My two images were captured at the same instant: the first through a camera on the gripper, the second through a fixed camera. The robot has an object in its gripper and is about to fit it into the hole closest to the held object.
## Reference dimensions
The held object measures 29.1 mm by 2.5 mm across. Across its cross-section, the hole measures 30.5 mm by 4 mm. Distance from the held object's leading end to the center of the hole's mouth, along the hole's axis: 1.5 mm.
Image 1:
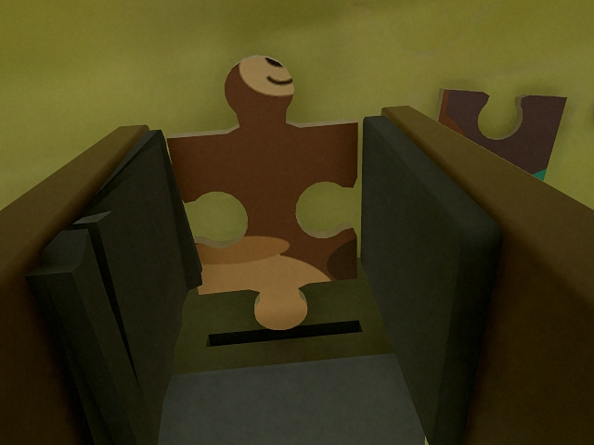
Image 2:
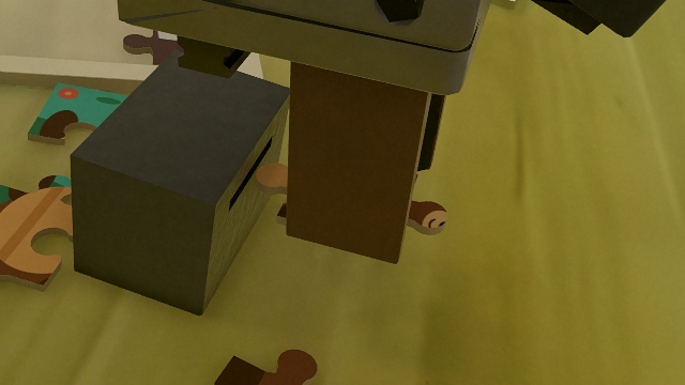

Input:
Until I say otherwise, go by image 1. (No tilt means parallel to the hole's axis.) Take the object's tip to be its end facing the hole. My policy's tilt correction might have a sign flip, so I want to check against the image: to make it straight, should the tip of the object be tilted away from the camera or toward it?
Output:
The tip should be tilted toward the camera.

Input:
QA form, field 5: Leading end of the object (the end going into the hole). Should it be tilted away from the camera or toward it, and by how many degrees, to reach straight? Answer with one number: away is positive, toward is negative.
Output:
-6°

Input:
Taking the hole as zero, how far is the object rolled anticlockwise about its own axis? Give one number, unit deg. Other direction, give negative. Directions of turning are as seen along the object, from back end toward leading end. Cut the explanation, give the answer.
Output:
+1

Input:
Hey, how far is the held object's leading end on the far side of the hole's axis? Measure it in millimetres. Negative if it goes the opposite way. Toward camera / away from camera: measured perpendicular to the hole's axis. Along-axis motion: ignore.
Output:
0

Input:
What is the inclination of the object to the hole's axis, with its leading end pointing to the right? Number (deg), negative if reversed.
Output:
0
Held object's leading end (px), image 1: (282, 325)
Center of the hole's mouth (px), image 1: (284, 333)
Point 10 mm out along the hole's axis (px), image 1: (279, 289)
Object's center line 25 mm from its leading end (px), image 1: (271, 212)
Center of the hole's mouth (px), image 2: (251, 171)
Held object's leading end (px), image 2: (257, 174)
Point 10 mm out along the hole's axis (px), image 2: (288, 184)
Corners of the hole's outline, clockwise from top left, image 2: (272, 134), (270, 146), (228, 212), (230, 200)
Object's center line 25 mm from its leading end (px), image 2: (350, 197)
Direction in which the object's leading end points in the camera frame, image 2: [-0.96, -0.24, 0.16]
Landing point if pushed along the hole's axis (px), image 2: (251, 172)
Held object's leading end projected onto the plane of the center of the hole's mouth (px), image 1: (283, 332)
